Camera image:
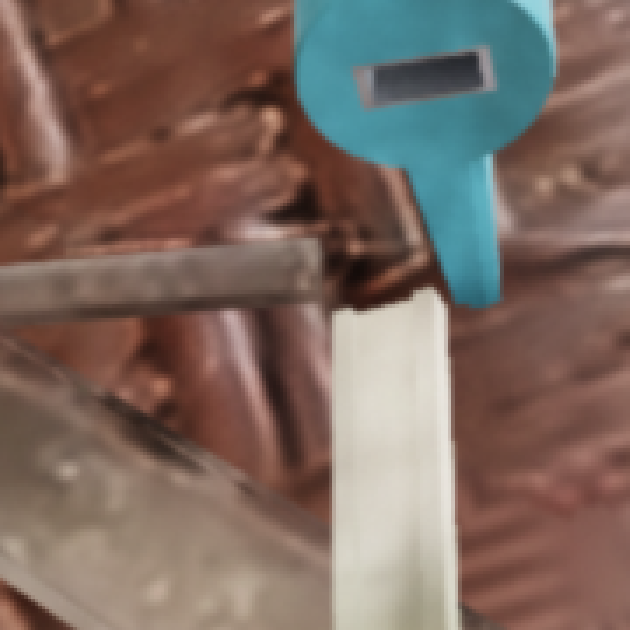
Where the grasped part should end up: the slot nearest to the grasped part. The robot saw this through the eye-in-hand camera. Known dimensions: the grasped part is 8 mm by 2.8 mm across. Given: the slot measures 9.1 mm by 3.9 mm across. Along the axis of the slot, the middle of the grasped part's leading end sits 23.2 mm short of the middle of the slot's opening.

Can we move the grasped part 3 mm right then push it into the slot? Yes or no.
No. Tilt the grasped part's back end 2° towards the camera, pivoting on its leading end. Turn it 10° clockwise, as seen from its back end. Then make that move, and guide it straight in.

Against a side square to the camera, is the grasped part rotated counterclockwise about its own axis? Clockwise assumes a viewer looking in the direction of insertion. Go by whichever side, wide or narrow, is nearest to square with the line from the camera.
Yes

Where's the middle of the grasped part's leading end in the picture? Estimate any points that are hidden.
[389, 310]

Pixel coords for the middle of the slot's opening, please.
[424, 78]

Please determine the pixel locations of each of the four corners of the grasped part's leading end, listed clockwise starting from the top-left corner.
[332, 313], [433, 287], [446, 308], [346, 333]

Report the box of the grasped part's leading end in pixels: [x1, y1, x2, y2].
[332, 287, 446, 333]

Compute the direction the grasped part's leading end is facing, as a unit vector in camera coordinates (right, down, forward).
[-0.01, -0.89, 0.46]

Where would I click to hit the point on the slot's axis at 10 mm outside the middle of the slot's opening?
[428, 172]

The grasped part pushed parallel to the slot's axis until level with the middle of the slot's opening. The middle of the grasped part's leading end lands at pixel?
[384, 83]

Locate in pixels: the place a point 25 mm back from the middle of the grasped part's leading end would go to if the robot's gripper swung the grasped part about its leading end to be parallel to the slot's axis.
[395, 602]
